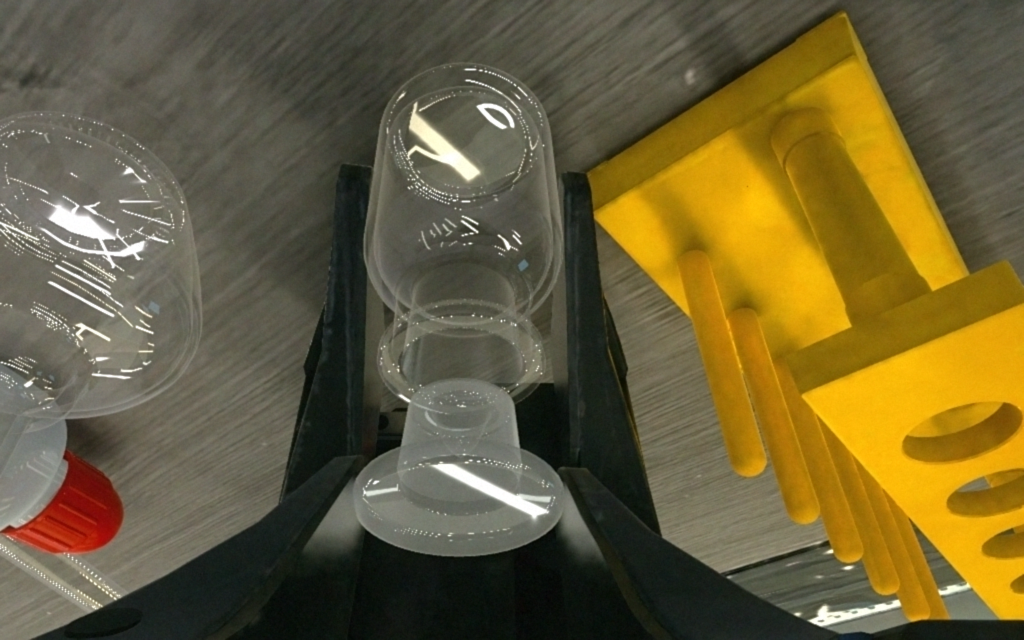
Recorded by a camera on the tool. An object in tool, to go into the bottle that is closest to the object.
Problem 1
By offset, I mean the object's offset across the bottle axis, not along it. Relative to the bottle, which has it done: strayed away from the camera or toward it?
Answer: away
